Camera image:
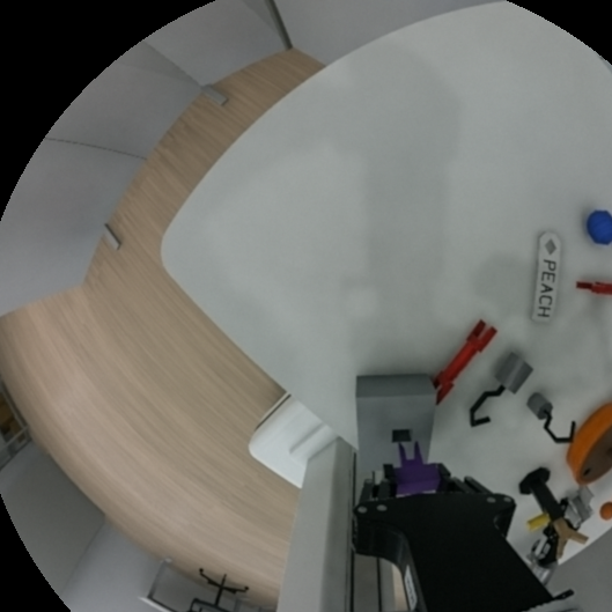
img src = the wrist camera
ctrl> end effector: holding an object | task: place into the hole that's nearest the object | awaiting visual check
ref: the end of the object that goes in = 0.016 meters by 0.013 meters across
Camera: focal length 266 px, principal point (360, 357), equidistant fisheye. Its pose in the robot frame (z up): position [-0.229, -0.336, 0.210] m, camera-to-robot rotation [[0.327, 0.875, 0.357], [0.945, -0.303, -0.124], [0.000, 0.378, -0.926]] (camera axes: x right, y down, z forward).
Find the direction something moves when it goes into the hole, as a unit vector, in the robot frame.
[0.00, 0.00, -1.00]
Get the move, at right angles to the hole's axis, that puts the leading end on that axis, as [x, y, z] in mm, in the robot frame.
[-7.1, -2.3, 0.0]
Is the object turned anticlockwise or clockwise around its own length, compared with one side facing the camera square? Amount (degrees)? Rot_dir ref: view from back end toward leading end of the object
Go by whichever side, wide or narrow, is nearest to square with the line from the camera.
Clockwise, 8 degrees
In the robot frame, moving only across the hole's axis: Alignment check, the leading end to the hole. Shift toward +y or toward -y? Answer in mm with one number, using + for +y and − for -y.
-2
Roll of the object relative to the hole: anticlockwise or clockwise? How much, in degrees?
Anticlockwise, 4 degrees
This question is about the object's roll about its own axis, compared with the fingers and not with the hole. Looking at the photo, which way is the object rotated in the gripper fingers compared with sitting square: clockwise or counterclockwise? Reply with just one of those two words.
counterclockwise
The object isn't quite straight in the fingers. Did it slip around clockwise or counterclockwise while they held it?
It slipped around counterclockwise, 9 degrees.
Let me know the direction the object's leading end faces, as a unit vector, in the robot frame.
[0.00, 0.00, -1.00]
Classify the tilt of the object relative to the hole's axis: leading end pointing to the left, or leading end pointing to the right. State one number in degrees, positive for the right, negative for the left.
0
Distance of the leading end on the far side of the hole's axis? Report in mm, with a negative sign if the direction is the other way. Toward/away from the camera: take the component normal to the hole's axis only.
7
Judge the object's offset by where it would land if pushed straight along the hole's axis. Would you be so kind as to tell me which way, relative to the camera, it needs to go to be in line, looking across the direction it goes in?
Toward the camera
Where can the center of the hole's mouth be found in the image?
(402, 435)
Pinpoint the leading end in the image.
(408, 447)
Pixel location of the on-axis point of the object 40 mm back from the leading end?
(415, 483)
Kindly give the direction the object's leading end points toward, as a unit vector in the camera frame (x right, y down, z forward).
[0.00, -0.38, 0.93]
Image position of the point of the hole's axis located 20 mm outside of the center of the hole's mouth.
(405, 451)
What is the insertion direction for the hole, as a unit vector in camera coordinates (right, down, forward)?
[0.00, -0.38, 0.93]
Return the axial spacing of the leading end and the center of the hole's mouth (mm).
9 mm
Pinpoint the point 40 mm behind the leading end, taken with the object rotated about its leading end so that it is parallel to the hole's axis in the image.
(415, 483)
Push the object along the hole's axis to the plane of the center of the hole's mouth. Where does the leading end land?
(406, 441)
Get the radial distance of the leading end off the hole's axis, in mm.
7 mm
